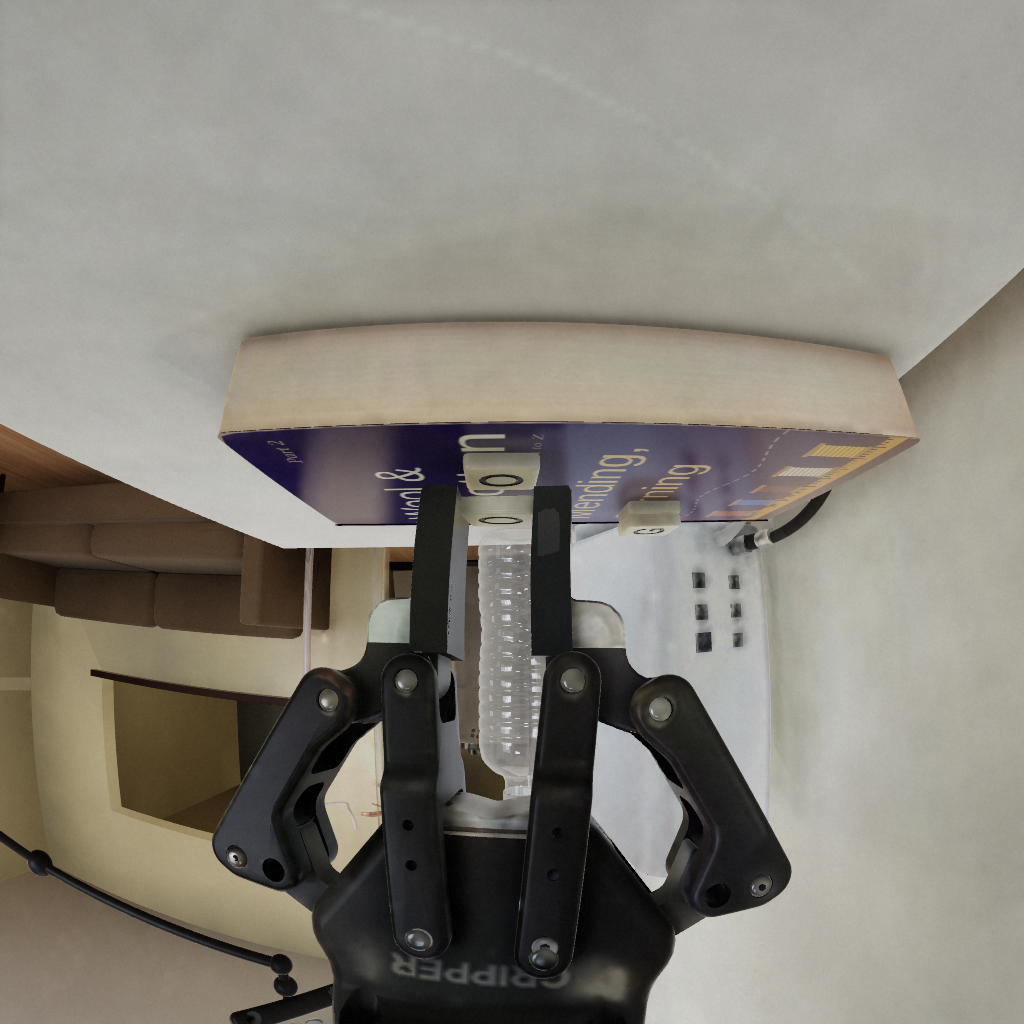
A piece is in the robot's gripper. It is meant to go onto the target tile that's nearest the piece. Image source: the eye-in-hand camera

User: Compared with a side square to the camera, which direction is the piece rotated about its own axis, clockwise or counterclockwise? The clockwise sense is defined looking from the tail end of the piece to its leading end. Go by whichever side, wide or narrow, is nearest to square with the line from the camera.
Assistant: counterclockwise
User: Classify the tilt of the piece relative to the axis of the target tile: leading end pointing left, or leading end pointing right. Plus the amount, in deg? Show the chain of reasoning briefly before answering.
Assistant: Leading end at (501,504)
10 mm back along its center line: (500,542)
If it were straight, that would be at (501,542)
The difference has a component of 1.0 px left
At about 3.91 px/mm, that's 1.0 / 3.91 = 0.3 mm
Its tail end leans asin(0.3 / 10) = 2° that way, so its leading end points right
Answer: 2 degrees right
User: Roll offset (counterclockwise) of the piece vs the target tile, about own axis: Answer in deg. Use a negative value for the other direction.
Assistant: 8
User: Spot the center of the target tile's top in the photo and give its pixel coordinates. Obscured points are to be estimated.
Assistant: (501,480)
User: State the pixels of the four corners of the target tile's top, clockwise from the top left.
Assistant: (462,469), (541,468), (535,490), (466,491)
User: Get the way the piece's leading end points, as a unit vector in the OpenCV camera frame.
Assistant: [0.01, -0.98, 0.20]
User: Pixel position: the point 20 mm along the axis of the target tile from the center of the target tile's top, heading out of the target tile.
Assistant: (502,555)
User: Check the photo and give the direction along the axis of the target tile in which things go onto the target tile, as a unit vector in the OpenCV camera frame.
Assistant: [-0.02, -0.97, 0.24]
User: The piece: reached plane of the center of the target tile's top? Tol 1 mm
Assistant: no
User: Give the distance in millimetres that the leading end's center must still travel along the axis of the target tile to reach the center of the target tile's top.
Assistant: 6.5 mm
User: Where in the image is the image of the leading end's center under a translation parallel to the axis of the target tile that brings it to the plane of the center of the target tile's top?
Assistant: (501,480)
